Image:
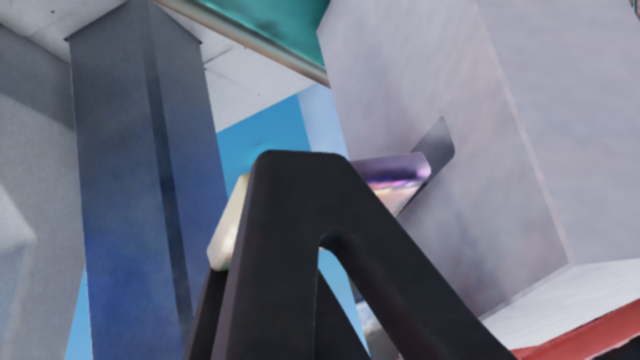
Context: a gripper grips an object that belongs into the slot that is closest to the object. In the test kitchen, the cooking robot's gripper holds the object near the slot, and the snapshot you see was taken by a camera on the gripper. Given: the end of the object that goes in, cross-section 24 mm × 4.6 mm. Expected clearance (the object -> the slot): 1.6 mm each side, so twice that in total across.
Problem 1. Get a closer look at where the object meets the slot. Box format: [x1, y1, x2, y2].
[200, 0, 540, 340]
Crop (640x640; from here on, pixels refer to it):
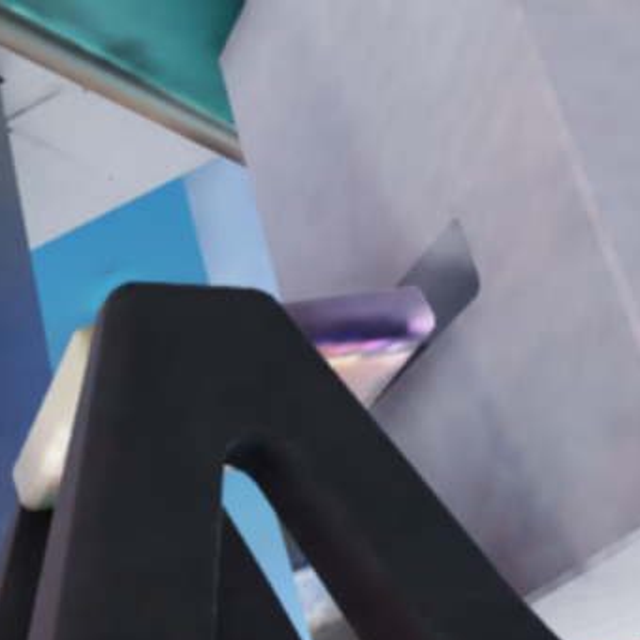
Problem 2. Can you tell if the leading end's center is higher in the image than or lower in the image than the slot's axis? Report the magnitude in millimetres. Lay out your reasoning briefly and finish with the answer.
Leading end at (374, 373), slot at (404, 323)
Gap along the axis ≈ 3.5 mm
Pushed straight in, it lands at (407, 371)
Its miss has a component of 47.9 px toward the bottom of the picture
Scale that way ≈ 10.42 px/mm
Offset = 47.9 / 10.42 = 4.6 mm
Final answer: lower, 4.6 mm
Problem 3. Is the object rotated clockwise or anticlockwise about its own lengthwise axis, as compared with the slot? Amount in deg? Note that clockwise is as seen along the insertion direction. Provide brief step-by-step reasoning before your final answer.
Across its leading end, its midline runs from (365, 353) to (384, 393)
Matched to the slot, that would run from (366, 352) to (383, 395)
So it's rolled about 6° anticlockwise
Final answer: anticlockwise, 6°
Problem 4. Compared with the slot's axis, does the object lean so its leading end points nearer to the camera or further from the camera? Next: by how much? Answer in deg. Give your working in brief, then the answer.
If it were straight, the object would be seen about 62° from end-on
It's seen about 56° from end-on
Its back end leans 62 - 56 = 6° nearer to the camera, so its leading end points further from the camera
Final answer: further, 6°
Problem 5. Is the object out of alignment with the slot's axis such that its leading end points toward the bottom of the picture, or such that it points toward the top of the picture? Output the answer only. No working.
up
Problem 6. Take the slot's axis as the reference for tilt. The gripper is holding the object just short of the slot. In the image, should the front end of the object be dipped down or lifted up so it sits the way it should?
down
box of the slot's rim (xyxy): [340, 212, 483, 419]
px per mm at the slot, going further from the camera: 5.2
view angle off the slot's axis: 61°
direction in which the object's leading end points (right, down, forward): [0.87, -0.12, 0.47]
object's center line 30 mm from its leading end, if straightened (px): (67, 392)
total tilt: 8°
